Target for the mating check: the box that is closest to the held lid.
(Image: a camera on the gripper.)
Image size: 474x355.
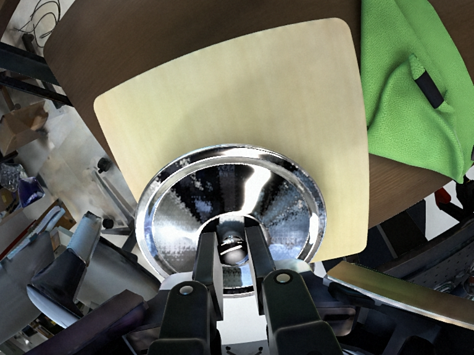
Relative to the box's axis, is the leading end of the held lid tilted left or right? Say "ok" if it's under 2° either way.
Left
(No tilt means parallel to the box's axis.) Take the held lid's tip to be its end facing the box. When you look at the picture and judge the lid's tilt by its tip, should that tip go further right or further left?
The tip should go further right.
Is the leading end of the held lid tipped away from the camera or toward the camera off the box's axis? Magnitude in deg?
Away, 4°
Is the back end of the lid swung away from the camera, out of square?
No
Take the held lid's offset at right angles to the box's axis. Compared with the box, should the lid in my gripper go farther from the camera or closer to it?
It should go closer to the camera.
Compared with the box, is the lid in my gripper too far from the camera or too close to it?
It's too far from the camera.
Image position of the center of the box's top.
x=241, y=184
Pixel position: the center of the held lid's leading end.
x=232, y=238
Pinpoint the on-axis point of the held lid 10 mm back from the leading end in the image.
x=233, y=251
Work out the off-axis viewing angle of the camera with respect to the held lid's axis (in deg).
40°
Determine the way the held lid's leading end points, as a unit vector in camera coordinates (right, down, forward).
[-0.07, -0.42, 0.91]
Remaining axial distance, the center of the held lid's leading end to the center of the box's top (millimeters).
28.1 mm
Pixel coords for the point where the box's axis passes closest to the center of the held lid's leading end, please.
x=235, y=214
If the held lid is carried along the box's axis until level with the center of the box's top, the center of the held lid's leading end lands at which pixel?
x=238, y=206
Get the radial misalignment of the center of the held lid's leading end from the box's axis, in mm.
15.4 mm
